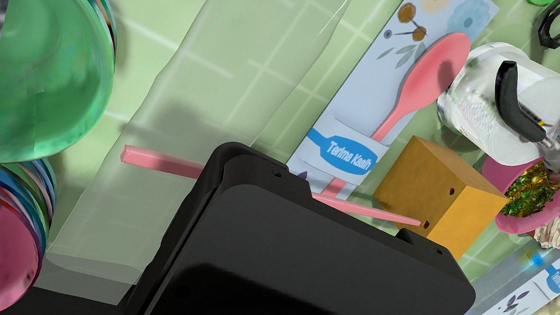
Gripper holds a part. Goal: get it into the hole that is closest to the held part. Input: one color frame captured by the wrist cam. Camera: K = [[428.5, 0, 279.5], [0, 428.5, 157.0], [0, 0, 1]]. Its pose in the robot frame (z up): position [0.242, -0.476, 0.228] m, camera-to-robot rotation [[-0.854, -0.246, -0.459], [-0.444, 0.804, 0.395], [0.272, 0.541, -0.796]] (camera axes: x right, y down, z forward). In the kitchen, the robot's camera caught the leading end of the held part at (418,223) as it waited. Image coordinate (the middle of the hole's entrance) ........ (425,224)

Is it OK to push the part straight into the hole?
No. Tilt the part's tail end 8° away from the camera, pivoting on its leading end. Shift the part 3.5 mm away from the camera. Then guide it straight in.

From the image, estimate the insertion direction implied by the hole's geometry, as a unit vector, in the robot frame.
[-1.00, 0.00, 0.00]

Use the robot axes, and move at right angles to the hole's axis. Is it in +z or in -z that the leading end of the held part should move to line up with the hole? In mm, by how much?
3.1 mm -z

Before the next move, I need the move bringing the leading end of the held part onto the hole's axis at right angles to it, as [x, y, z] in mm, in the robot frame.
[0.0, 1.6, -3.1]
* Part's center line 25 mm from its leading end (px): (393,217)
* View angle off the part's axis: 36°
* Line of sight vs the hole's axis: 42°
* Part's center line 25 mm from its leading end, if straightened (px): (389,215)
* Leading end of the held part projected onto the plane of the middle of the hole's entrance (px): (429,225)
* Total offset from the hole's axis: 3.5 mm
